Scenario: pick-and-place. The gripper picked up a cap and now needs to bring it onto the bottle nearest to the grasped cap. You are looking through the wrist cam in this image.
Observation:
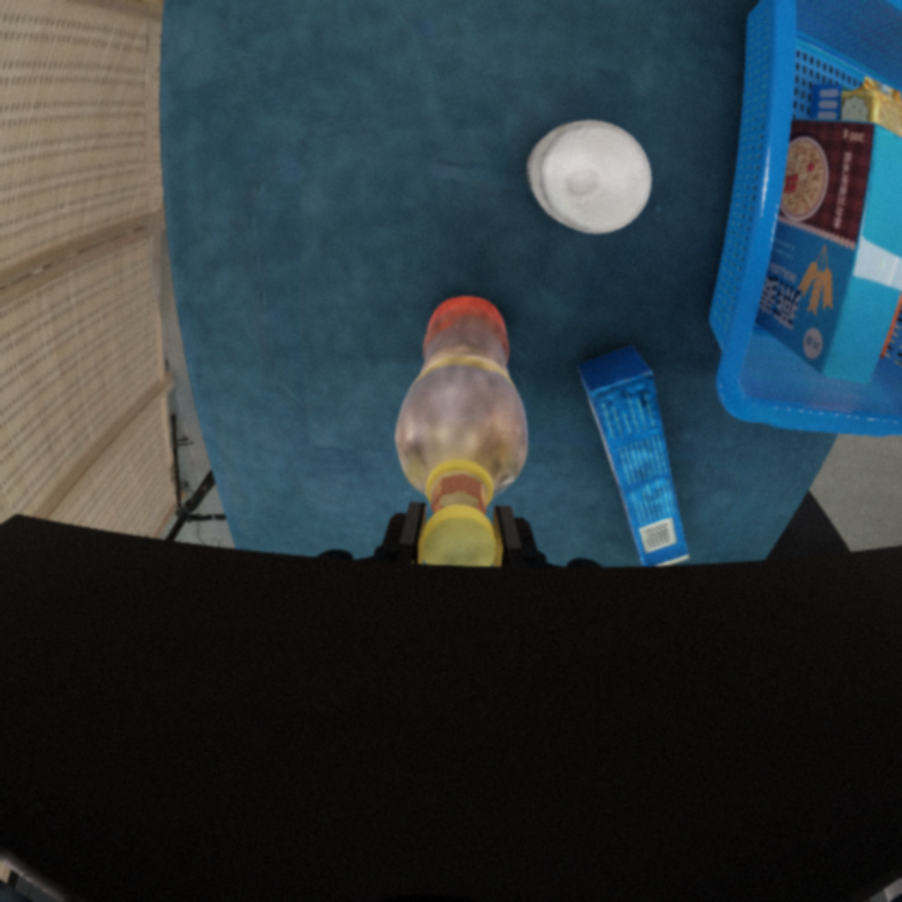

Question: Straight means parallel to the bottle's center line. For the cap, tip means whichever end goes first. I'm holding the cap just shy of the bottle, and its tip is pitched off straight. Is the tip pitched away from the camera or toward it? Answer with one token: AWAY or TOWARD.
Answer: AWAY
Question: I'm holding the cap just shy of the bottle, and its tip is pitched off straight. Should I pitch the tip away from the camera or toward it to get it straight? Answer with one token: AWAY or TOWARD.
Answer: TOWARD
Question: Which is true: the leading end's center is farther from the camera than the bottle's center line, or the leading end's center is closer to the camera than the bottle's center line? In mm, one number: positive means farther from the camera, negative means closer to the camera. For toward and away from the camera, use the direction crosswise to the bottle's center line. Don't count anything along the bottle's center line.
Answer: 4.9
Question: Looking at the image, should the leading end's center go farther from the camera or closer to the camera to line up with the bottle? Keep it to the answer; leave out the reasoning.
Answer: closer
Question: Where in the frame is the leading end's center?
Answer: (458, 536)
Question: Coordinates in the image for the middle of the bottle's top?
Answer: (458, 509)
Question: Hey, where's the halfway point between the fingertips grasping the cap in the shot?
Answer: (459, 531)
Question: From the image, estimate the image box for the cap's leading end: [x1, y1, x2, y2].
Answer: [423, 503, 493, 566]
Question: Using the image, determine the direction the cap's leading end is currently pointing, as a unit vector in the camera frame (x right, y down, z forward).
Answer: [0.00, -0.26, 0.96]
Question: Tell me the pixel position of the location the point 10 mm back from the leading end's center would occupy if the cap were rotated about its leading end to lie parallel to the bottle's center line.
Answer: (457, 553)
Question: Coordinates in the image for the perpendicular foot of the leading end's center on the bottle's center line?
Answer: (457, 527)
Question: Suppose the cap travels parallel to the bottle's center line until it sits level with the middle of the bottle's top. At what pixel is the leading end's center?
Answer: (459, 518)
